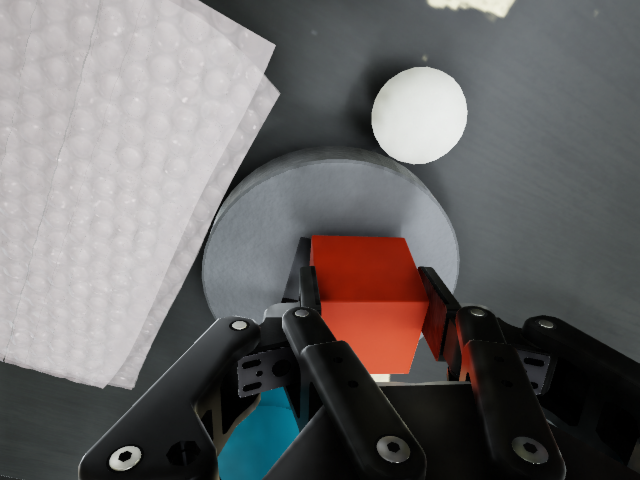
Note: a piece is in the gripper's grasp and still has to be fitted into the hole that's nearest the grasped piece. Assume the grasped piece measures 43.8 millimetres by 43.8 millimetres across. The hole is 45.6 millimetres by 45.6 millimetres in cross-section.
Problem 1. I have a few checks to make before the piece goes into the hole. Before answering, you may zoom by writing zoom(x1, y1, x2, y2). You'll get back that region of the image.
zoom(260, 160, 540, 440)
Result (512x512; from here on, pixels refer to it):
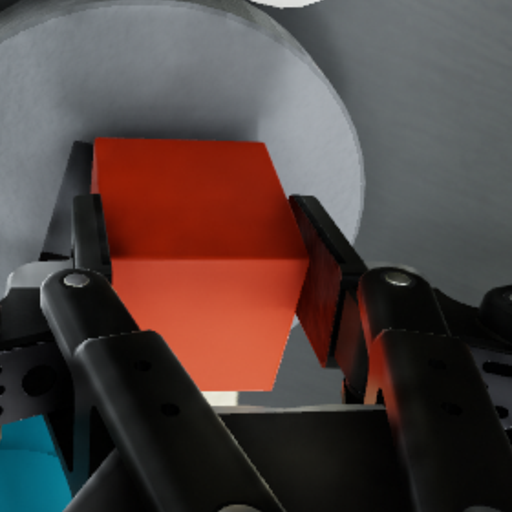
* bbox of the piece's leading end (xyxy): [85, 135, 265, 264]
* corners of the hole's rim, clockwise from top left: [74, 139], [236, 175], [183, 300], [34, 273]
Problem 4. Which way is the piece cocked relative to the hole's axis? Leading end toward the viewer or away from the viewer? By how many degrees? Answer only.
toward, 5.5°
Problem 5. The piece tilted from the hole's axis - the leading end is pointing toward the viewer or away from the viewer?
toward
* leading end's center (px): [170, 205]
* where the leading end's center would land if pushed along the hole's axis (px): [168, 195]
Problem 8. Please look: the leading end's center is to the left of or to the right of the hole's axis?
right
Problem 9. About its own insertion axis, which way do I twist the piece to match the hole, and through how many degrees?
Clockwise, through 12.1 degrees.
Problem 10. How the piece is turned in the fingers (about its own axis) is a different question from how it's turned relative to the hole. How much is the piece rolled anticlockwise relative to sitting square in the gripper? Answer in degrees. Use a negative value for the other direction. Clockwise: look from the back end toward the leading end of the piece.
-1.1
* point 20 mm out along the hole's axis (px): [139, 271]
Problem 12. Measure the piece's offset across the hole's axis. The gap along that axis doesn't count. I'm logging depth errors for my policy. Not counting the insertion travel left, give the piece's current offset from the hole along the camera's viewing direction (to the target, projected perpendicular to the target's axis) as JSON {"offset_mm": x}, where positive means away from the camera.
{"offset_mm": -7.9}
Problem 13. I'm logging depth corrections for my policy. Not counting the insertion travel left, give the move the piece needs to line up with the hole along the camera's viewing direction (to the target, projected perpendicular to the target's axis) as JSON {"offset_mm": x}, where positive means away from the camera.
{"offset_mm": 7.9}
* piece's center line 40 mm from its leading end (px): [192, 318]
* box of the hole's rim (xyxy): [34, 139, 236, 300]
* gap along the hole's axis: 4.6 mm
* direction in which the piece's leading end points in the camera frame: [-0.06, -0.57, 0.82]
